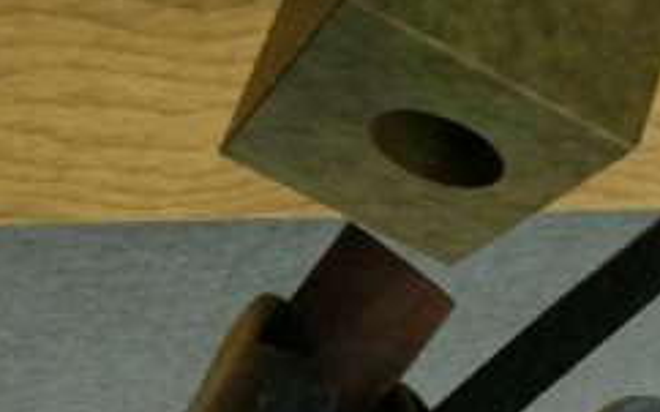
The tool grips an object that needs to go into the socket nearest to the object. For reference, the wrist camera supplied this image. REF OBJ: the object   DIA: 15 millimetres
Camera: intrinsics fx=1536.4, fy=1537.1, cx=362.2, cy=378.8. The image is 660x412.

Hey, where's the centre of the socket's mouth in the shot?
(436, 150)
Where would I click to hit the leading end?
(403, 262)
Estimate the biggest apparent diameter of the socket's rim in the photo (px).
143 px
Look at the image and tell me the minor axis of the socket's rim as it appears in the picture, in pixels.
64 px
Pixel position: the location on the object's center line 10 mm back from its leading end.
(348, 336)
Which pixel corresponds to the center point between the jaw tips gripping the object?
(294, 398)
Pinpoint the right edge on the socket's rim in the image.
(503, 175)
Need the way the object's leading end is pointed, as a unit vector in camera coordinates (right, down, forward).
[0.60, -0.80, -0.04]
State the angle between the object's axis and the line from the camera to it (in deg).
88°
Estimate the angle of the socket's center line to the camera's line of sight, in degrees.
64°
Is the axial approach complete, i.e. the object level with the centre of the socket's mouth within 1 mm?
no
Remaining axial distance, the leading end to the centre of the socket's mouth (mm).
17 mm
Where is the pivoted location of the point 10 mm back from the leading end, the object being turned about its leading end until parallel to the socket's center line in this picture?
(373, 344)
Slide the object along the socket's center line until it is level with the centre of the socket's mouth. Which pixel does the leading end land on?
(451, 133)
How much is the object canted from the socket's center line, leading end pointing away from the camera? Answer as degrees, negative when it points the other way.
-20
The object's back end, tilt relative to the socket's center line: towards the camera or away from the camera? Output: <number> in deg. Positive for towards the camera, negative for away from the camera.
-20
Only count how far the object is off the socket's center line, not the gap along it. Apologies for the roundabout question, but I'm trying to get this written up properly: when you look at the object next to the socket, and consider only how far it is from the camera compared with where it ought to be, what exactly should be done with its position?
Move it farther from the camera
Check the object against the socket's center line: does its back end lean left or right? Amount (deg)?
left, 17°
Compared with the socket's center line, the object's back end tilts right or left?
left
